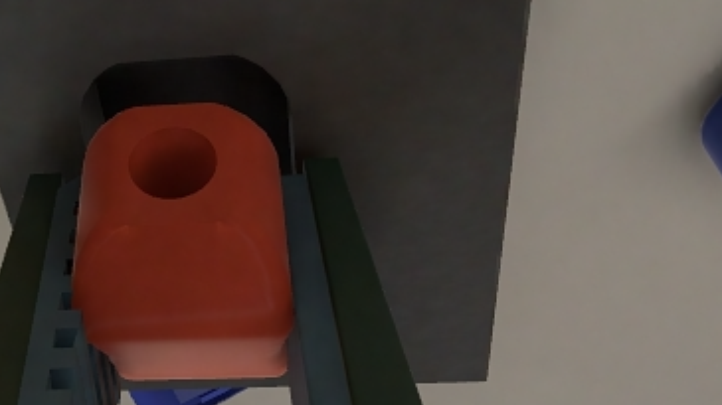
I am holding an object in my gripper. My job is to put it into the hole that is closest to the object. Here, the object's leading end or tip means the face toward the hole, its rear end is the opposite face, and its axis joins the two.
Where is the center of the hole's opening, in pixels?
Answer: (195, 189)

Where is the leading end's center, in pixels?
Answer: (189, 211)

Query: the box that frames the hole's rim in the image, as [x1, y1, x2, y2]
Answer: [79, 55, 302, 298]

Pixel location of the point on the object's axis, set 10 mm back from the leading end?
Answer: (189, 297)

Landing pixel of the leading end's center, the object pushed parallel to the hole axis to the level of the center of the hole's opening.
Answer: (189, 192)

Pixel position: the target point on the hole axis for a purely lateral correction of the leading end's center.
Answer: (195, 208)

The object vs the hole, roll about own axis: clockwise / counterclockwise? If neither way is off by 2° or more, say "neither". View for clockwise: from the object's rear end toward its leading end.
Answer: neither

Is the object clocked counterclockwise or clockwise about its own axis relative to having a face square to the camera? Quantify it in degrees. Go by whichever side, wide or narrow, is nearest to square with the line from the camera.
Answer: counterclockwise, 5°

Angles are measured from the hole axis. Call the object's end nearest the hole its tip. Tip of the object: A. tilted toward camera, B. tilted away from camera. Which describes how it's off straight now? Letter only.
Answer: A

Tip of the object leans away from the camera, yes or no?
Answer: No

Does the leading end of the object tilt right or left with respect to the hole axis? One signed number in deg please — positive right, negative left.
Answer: -1

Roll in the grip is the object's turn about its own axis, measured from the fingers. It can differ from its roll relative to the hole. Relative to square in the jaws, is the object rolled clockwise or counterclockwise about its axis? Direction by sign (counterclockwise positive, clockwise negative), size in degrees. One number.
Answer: 1
